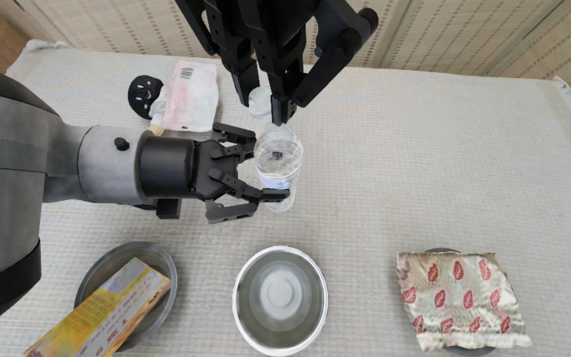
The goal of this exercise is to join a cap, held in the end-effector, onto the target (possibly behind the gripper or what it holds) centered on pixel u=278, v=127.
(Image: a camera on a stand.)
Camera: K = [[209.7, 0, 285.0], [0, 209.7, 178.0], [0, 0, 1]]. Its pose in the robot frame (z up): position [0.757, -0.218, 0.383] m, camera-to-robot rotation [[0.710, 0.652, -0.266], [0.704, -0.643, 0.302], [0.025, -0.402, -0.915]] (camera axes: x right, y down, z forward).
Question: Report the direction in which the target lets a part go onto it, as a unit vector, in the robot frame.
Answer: [0.00, 0.00, -1.00]
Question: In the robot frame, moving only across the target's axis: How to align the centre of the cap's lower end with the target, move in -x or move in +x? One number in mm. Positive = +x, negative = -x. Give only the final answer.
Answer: +16.6
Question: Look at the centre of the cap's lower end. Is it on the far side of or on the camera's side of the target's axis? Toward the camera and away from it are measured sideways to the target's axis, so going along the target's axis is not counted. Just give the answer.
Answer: Far side
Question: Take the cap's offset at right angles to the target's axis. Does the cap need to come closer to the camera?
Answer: Yes.
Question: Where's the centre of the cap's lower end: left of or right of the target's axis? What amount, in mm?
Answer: 11.4 mm left
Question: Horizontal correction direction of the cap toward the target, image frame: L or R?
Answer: R
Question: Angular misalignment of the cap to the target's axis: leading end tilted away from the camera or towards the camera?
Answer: Towards
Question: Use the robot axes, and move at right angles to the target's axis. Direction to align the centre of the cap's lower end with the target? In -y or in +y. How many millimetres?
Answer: 0.5 mm +y
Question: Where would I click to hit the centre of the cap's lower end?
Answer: (265, 110)
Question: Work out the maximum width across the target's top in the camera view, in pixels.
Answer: 26
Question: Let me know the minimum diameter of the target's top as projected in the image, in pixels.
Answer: 21
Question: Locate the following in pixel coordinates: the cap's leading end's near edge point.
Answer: (266, 123)
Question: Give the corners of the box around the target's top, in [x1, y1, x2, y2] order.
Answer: [265, 117, 291, 138]
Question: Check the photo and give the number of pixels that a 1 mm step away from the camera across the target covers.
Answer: 0.8
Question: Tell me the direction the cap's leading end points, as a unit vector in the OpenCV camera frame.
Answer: [-0.10, 0.49, 0.86]
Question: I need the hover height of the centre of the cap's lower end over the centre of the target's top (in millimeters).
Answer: 10.2
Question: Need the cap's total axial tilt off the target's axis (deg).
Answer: 7.5
